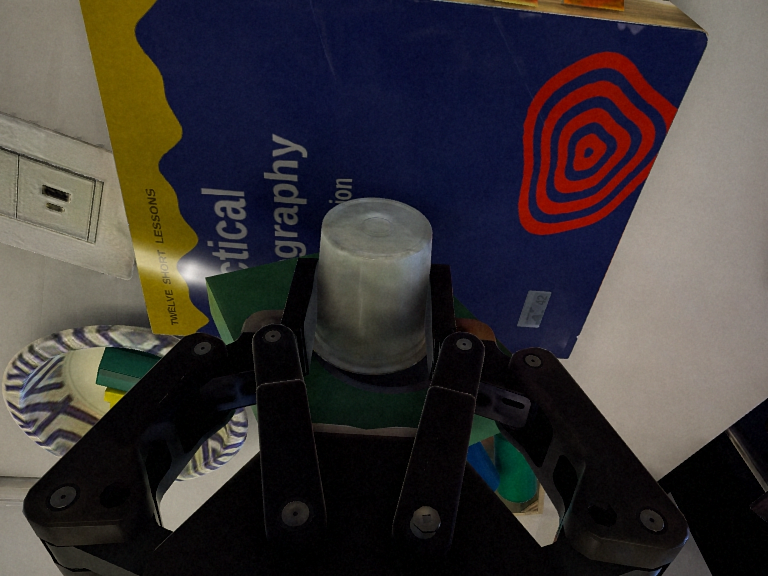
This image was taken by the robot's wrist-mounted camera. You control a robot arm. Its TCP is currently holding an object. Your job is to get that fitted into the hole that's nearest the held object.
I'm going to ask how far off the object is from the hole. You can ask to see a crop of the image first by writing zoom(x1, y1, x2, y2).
zoom(230, 160, 550, 480)
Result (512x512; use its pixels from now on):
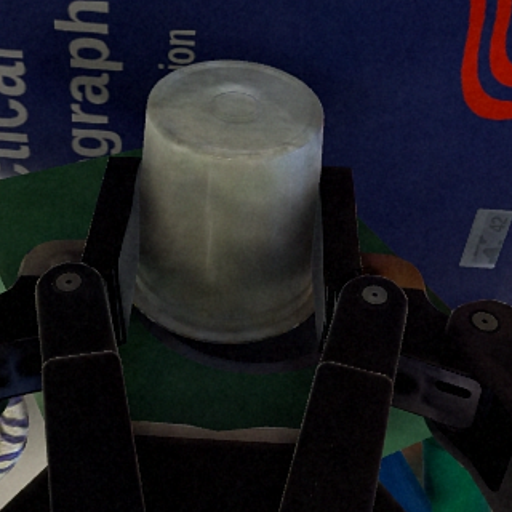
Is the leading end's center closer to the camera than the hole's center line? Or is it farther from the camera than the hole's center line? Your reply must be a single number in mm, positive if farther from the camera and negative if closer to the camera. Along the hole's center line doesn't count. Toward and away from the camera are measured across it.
4.0
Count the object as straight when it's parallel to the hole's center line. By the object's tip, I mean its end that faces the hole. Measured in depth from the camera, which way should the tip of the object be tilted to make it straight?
Toward the camera
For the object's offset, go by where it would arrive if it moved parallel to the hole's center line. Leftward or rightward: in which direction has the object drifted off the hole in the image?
Leftward
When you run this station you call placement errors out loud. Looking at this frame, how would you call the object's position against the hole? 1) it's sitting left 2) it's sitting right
1
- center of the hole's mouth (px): (250, 281)
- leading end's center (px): (224, 263)
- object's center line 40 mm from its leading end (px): (235, 125)
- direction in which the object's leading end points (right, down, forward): [-0.07, 0.76, 0.64]
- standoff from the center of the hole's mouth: 1.8 mm
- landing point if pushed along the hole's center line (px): (224, 268)
